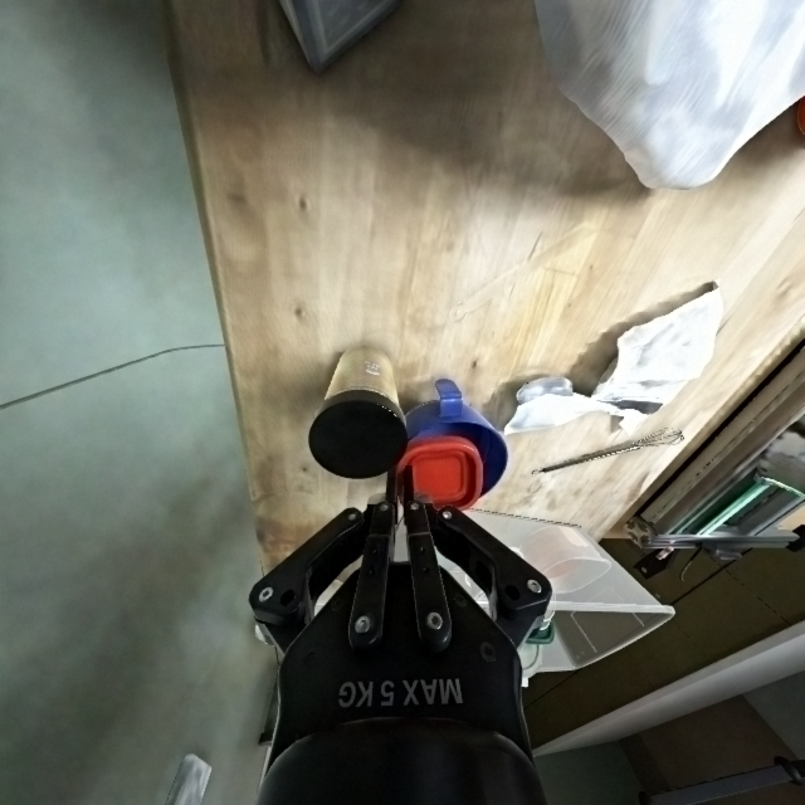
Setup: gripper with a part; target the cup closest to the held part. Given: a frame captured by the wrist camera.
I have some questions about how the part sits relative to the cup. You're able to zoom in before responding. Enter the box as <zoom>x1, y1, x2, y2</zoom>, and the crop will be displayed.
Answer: <zoom>290, 330, 540, 580</zoom>
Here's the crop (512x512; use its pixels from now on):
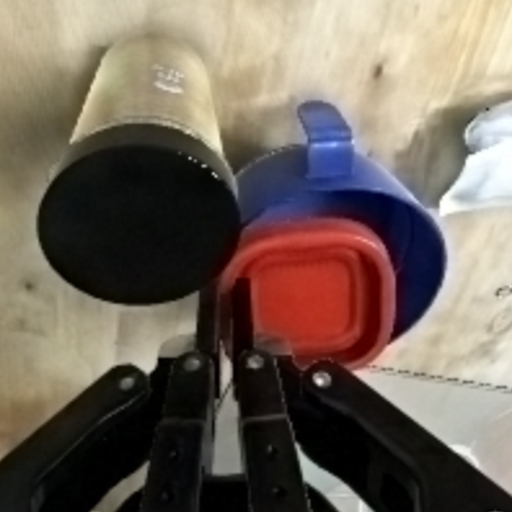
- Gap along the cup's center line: 14 mm
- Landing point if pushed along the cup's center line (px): (290, 273)
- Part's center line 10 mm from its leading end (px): (302, 315)
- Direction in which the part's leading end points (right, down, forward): [-0.02, -0.34, 0.94]
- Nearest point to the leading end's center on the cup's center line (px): (337, 314)
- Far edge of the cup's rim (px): (350, 360)
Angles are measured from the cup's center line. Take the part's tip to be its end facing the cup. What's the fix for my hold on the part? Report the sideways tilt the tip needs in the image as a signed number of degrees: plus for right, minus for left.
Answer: -2°
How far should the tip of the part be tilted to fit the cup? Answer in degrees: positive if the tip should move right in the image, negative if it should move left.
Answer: -2°
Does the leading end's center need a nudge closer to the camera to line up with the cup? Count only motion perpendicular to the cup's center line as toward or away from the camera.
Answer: No
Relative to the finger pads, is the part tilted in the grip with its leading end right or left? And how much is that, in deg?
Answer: Left, 1°
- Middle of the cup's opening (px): (327, 289)
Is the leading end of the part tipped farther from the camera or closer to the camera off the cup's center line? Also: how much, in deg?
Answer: Farther, 10°
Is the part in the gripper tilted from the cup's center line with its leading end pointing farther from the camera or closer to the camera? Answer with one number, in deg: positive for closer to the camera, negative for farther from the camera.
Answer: -10
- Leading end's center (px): (298, 298)
